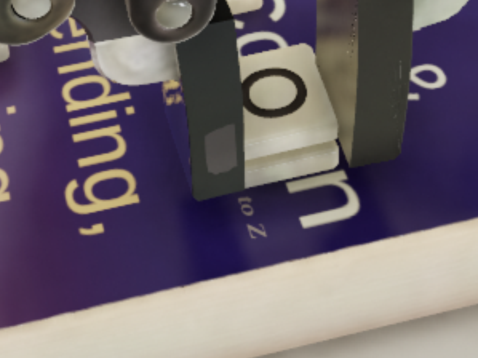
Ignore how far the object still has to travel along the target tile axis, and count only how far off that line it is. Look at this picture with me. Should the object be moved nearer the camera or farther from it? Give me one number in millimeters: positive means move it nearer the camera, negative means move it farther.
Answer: -2.0 mm
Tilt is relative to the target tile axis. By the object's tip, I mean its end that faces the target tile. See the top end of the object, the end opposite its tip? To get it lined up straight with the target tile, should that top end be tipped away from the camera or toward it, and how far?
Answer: Away from the camera, 9.5 degrees.
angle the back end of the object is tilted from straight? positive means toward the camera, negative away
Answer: +9.5°
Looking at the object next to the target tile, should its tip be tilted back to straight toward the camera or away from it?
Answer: Its tip should be tilted back toward the camera.
